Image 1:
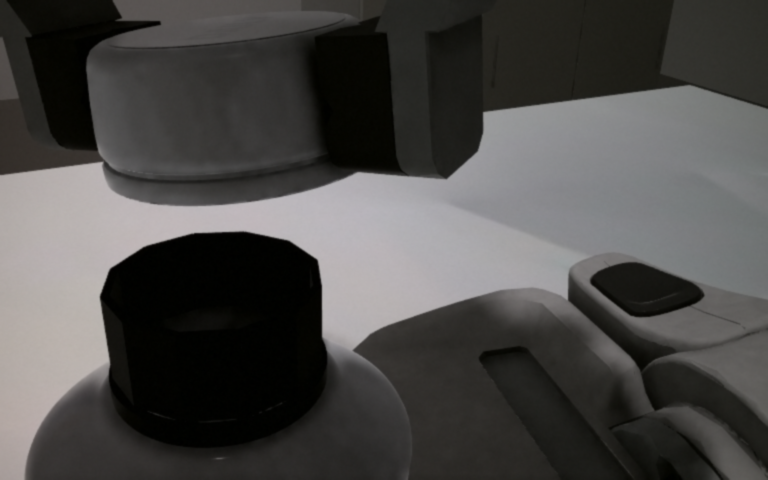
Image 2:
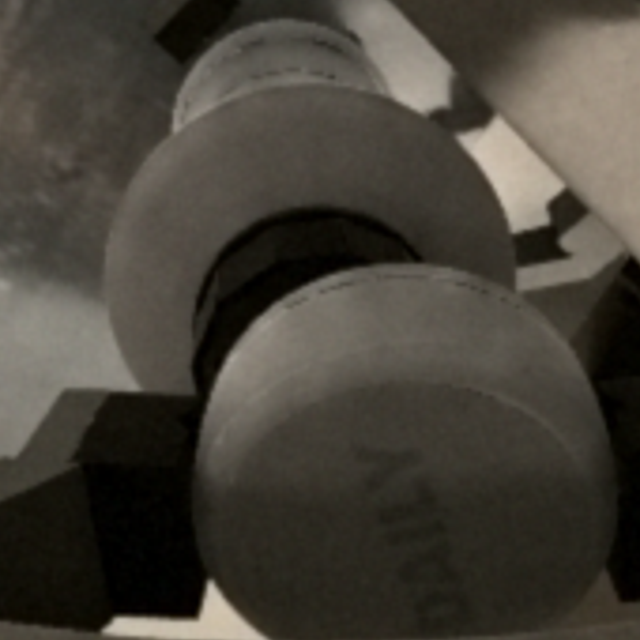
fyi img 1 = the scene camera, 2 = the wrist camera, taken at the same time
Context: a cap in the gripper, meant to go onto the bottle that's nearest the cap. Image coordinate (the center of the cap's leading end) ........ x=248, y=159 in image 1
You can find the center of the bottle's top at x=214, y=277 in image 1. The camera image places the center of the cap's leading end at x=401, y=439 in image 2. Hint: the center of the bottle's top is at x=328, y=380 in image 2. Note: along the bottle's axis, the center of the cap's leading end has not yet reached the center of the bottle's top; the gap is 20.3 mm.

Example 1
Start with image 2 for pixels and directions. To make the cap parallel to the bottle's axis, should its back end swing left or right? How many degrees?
7° right

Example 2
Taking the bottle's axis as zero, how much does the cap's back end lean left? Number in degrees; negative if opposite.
7
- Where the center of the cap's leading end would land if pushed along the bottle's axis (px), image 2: x=376, y=359
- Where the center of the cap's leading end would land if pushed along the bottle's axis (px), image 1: x=255, y=279
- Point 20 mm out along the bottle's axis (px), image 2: x=344, y=461
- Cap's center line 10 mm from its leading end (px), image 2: x=404, y=490

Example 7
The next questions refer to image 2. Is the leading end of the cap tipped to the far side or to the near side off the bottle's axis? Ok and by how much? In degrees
1° to the far side

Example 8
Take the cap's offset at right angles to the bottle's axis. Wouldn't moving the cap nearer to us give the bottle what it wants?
No

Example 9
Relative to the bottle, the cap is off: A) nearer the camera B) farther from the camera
A
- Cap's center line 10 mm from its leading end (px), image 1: x=238, y=91
